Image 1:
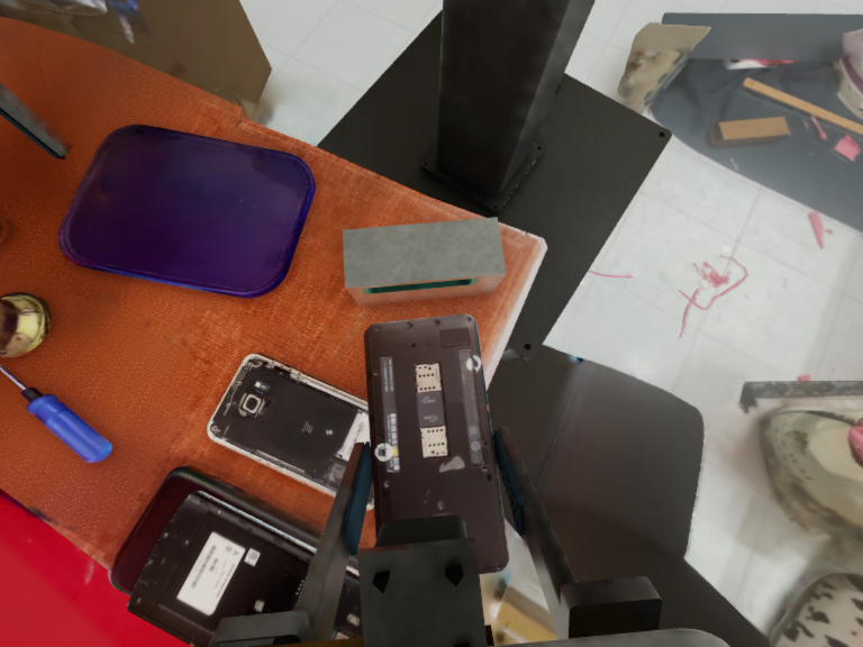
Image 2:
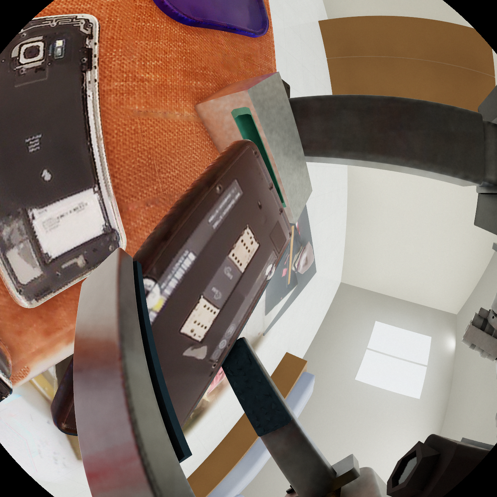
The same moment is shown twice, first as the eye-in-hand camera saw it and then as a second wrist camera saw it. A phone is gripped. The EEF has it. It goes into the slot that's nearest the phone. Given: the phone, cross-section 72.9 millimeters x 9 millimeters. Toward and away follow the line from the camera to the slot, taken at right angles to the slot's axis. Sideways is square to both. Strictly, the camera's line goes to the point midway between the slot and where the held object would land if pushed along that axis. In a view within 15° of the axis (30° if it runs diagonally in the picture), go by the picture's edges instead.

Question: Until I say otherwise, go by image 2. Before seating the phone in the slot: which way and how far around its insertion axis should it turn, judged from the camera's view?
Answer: clockwise 2.5°
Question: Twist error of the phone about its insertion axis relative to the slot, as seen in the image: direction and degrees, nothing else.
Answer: counterclockwise 2.5°
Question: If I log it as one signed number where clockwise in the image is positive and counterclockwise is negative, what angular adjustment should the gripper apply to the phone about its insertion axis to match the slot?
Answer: 2.5°
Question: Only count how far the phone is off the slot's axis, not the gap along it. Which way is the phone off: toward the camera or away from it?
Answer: Toward the camera, 18.9 mm.
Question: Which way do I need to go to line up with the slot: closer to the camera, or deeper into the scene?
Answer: Deeper into the scene.
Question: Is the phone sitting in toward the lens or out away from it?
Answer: in
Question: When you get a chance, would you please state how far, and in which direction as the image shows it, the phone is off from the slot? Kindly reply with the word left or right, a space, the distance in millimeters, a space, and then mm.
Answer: right 14.4 mm
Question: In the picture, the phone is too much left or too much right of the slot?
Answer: Too much right
